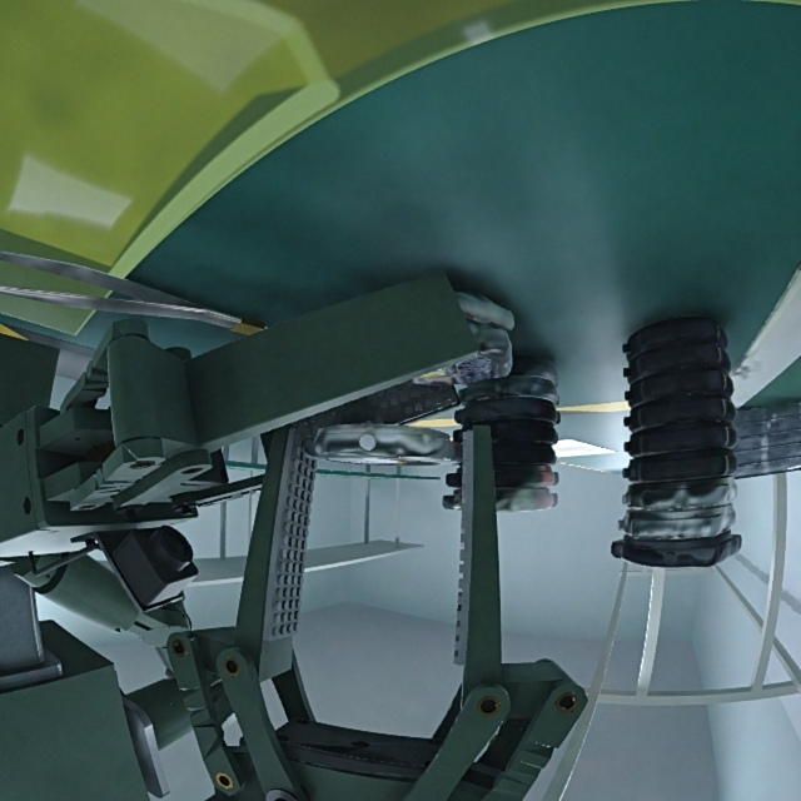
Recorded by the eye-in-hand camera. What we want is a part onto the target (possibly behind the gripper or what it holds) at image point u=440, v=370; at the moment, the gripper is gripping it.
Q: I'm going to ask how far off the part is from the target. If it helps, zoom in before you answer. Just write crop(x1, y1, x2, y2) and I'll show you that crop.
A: crop(190, 240, 560, 610)
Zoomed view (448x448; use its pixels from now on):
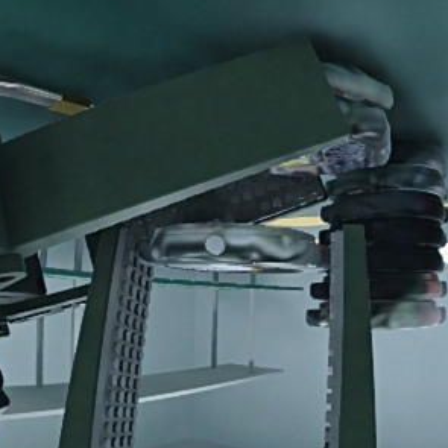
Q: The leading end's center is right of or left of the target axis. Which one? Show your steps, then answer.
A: Leading end at (235, 234), target at (303, 157)
Gap along the axis ≈ 20.4 mm
Pushed straight on, it lands at (237, 160)
Its miss has a component of 66.1 px left
Scale that way ≈ 3.68 px/mm
Offset = 66.1 / 3.68 = 18.0 mm
Answer: Left
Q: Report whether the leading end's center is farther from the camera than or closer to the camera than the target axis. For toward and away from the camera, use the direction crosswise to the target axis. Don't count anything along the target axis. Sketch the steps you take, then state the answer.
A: Leading end at (235, 234), target at (303, 157)
Gap along the axis ≈ 20.4 mm
Pushed straight on, it lands at (237, 160)
Its miss has a component of 4.3 px farther from the camera
Scale that way ≈ 1.04 px/mm
Offset = 4.3 / 1.04 = 4.1 mm
Answer: Farther
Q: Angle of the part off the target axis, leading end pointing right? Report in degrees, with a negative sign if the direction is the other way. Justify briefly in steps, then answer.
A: Leading end at (235, 234)
10 mm back along its center line: (233, 271)
If it were straight, that would be at (234, 271)
The difference has a component of 0.4 px left
At about 3.77 px/mm, that's 0.4 / 3.77 = 0.1 mm
Its back end leans asin(0.1 / 10) = 1° that way, so its leading end points right
Answer: +1
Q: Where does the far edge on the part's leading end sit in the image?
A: (239, 243)
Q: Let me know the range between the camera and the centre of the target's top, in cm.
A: 12.8 cm
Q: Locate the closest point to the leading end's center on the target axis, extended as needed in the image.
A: (303, 233)
